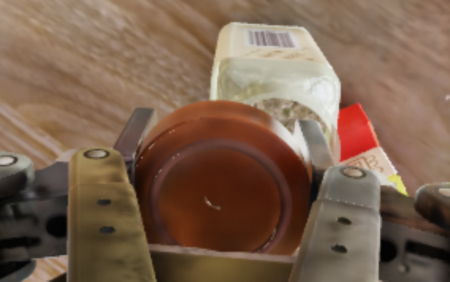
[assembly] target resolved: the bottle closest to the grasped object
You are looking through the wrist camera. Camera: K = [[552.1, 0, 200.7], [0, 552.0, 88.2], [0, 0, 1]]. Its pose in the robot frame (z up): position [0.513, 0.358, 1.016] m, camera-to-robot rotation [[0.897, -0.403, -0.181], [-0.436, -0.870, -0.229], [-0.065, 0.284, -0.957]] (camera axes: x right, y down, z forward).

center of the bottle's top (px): (275, 153)
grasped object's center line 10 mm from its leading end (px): (219, 201)
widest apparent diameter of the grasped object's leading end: 174 px
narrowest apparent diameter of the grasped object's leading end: 156 px
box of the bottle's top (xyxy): [211, 92, 340, 210]
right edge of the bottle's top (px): (341, 151)
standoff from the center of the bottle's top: 24.3 mm
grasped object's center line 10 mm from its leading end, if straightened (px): (219, 200)
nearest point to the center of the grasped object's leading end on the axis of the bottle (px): (281, 190)
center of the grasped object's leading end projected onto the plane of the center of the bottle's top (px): (223, 146)
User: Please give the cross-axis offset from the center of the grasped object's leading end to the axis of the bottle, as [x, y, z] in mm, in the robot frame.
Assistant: [13.4, -8.7, 0.0]
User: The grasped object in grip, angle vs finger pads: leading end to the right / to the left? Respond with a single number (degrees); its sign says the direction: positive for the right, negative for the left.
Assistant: 0
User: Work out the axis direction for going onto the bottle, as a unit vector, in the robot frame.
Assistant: [0.00, 0.00, -1.00]
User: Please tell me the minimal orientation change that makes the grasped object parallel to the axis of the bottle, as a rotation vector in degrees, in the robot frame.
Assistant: [-1, 0, 0]
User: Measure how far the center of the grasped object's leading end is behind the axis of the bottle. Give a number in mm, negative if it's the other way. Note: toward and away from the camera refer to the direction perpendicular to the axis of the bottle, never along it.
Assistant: -3.0
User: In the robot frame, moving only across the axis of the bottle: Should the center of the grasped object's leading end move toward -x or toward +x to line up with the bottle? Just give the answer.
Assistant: +x
